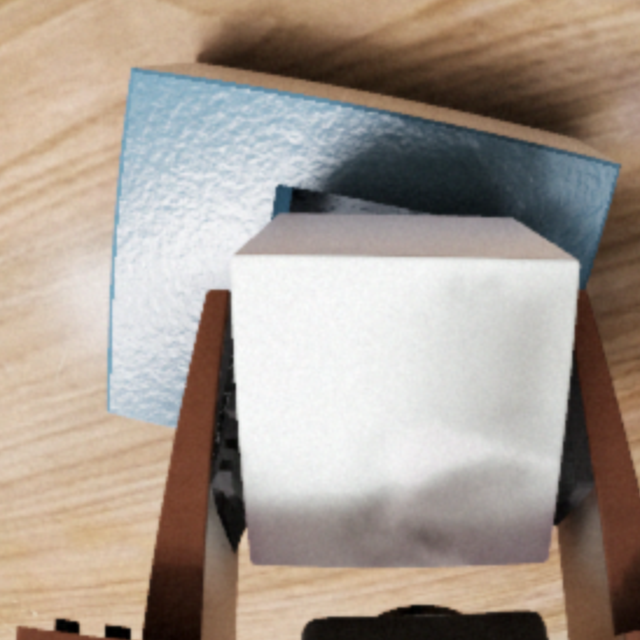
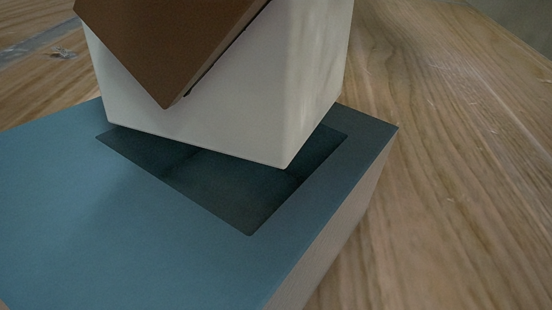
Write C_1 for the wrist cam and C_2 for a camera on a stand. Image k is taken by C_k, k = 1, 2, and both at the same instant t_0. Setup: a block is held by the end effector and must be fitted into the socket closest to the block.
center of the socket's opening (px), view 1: (373, 324)
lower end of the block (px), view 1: (393, 334)
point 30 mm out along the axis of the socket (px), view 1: (366, 382)
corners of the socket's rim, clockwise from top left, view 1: (276, 183), (518, 232), (460, 445), (246, 406)
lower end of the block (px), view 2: (237, 106)
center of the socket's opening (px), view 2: (231, 136)
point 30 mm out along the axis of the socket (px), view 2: (234, 42)
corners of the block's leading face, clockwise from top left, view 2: (106, 123), (209, 70), (341, 93), (285, 171)
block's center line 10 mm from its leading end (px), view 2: (235, 76)
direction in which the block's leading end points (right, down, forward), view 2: [-0.03, 0.84, 0.54]
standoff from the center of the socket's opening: 8.0 mm
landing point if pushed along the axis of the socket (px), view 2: (236, 128)
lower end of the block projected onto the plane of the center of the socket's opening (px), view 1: (394, 320)

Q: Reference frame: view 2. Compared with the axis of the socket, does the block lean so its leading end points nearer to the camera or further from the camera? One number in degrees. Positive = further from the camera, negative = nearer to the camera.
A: -5.6

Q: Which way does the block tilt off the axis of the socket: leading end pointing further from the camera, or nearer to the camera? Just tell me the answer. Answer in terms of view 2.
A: nearer

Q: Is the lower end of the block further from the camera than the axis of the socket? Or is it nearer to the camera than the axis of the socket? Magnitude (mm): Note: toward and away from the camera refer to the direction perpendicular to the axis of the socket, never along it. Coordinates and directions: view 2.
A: 4.8 mm further

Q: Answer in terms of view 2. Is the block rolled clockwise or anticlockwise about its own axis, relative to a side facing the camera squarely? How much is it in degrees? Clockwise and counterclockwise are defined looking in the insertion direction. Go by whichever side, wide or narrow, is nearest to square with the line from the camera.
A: 30.1° clockwise

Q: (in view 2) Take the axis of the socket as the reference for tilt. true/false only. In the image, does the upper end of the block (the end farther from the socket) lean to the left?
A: true

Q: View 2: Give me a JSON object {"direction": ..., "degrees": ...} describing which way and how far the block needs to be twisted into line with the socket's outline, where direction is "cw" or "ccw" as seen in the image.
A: {"direction": "cw", "degrees": 10.1}

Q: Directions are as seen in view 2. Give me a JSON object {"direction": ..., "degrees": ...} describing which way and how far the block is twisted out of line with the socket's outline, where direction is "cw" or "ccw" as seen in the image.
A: {"direction": "ccw", "degrees": 10.1}

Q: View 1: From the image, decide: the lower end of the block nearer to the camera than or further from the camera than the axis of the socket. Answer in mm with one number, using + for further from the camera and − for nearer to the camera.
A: -1.4

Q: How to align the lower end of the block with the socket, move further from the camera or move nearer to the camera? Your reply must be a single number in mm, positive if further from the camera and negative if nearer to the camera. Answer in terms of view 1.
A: 1.4
